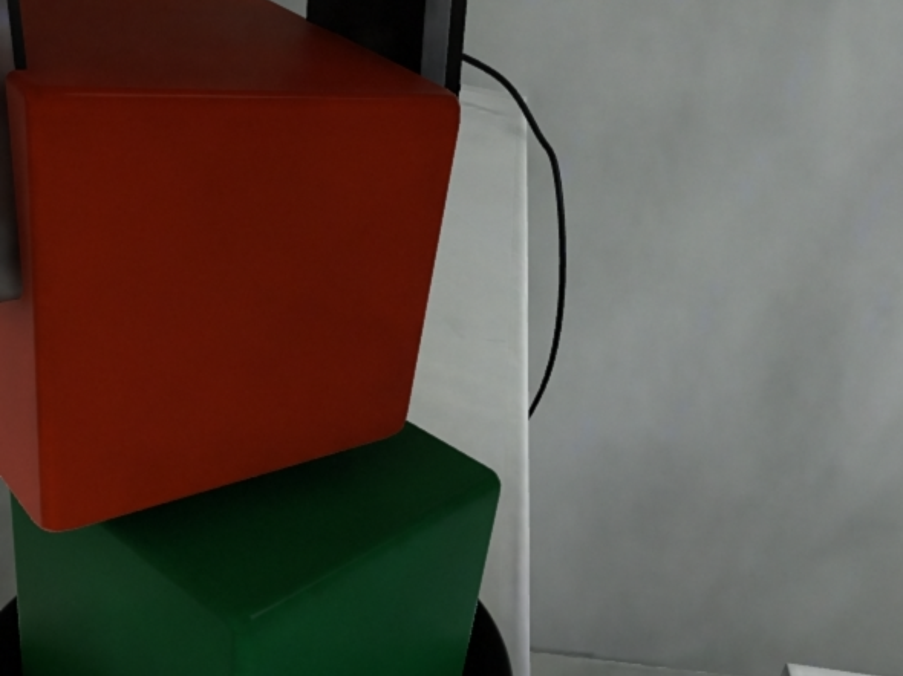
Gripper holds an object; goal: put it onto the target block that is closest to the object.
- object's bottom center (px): (162, 390)
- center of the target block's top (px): (271, 457)
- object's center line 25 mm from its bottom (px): (167, 225)
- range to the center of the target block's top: 14.7 cm
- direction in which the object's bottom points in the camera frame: [-0.23, 0.85, 0.47]
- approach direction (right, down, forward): [-0.21, 0.87, 0.45]
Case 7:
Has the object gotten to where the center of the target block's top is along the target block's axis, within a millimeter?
no
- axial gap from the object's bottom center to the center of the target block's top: 7 mm
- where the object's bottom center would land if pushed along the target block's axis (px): (162, 430)
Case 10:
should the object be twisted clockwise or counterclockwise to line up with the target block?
counterclockwise
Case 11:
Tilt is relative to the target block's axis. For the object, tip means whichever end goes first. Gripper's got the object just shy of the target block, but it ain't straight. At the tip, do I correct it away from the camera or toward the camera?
Toward
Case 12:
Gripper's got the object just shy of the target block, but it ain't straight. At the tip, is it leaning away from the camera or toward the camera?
Away
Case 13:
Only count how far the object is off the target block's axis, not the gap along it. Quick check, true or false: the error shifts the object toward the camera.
False
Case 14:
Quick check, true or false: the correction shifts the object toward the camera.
True
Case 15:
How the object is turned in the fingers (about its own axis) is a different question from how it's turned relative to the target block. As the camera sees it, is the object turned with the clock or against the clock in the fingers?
with
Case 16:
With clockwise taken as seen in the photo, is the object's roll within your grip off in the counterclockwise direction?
No
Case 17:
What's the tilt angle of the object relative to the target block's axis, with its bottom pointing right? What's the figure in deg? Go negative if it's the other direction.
-1
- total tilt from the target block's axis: 2°
